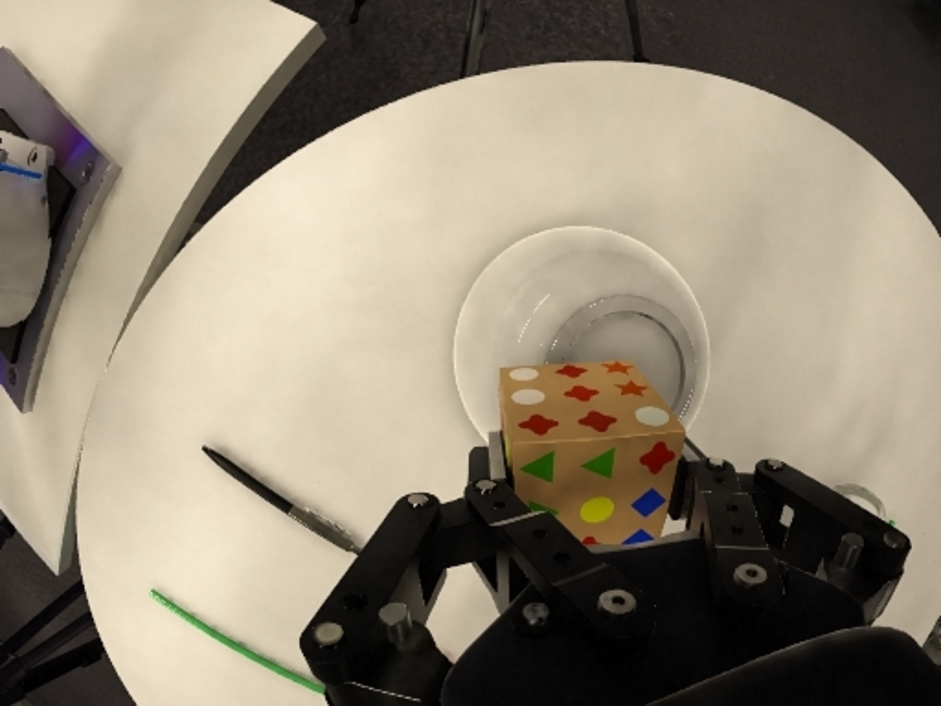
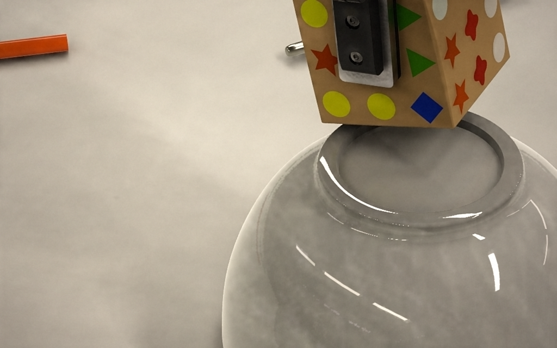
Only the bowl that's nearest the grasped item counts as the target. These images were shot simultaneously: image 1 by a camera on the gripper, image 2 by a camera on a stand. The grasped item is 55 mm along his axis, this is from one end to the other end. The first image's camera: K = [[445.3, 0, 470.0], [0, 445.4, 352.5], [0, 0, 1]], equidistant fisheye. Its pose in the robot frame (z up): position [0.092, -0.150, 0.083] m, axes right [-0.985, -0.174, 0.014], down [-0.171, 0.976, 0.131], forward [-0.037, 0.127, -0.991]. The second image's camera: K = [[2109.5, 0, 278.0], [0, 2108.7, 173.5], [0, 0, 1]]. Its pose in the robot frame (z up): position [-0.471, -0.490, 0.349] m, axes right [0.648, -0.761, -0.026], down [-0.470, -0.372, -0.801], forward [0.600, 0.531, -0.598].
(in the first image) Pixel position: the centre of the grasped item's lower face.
(564, 421)
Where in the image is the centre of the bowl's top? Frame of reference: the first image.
(623, 378)
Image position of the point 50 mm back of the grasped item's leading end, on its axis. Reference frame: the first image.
(592, 500)
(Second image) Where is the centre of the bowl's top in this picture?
(419, 167)
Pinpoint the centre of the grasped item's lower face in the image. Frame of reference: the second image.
(417, 91)
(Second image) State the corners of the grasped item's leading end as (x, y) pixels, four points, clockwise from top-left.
(383, 56), (511, 57), (455, 130), (322, 126)
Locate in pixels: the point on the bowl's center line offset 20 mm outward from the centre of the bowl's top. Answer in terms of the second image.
(420, 122)
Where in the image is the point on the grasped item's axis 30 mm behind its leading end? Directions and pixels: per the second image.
(400, 19)
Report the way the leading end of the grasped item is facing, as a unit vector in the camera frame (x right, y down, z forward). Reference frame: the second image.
[0.24, 0.85, 0.47]
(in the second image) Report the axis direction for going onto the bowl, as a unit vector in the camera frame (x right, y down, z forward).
[0.03, 0.80, 0.60]
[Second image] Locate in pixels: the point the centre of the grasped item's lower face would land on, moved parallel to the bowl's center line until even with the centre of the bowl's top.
(417, 114)
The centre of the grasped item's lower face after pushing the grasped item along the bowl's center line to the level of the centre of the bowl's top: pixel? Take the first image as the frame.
(559, 414)
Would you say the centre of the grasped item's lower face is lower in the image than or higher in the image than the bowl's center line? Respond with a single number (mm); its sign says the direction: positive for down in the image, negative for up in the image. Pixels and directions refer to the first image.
15.8
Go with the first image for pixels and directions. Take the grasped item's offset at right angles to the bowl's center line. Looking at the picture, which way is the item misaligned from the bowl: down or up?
Down
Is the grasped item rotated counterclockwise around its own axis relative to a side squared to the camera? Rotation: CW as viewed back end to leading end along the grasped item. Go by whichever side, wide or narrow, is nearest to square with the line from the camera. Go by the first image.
No
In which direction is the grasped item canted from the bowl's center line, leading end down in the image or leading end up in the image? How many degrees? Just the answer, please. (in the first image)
Up, 15°
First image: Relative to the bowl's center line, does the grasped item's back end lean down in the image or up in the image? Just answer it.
Down
